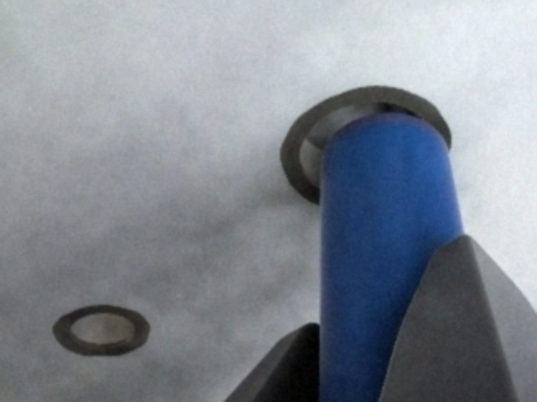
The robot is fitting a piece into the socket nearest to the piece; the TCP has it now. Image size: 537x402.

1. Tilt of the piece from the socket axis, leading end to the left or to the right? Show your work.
Leading end at [385, 161]
20 mm back along its center line: [397, 287]
If it were straight, that would be at [412, 294]
The difference has a component of 13.4 px to the left
At about 9.52 px/mm, that's 13.4 / 9.52 = 1.4 mm
Its rear end leans asin(1.4 / 20) = 4° that way, so its leading end points to the right
=> Right
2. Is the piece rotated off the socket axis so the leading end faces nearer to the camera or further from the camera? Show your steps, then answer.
Leading end at [385, 161]
20 mm back along its center line: [397, 287]
If it were straight, that would be at [412, 294]
The difference has a component of 9.6 px nearer to the camera
At about 5.59 px/mm, that's 9.6 / 5.59 = 1.7 mm
Its rear end leans asin(1.7 / 20) = 5° that way, so its leading end points further from the camera
=> Further
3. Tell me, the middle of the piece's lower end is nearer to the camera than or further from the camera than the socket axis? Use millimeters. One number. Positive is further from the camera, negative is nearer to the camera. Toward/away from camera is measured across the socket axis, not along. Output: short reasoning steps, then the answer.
Leading end at [385, 161], socket at [367, 152]
Gap along the axis ≈ 2.6 mm
Pushed straight in, it lands at [382, 146]
Its miss has a component of 3.2 px nearer to the camera
Scale that way ≈ 5.53 px/mm
Offset = 3.2 / 5.53 = 0.6 mm
=> -0.6
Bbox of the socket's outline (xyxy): [299, 102, 432, 198]
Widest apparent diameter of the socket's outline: 134 px
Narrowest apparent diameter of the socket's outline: 94 px
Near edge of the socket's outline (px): [357, 103]
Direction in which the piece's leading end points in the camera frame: [-0.11, -0.57, 0.81]
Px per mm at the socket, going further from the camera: 5.5
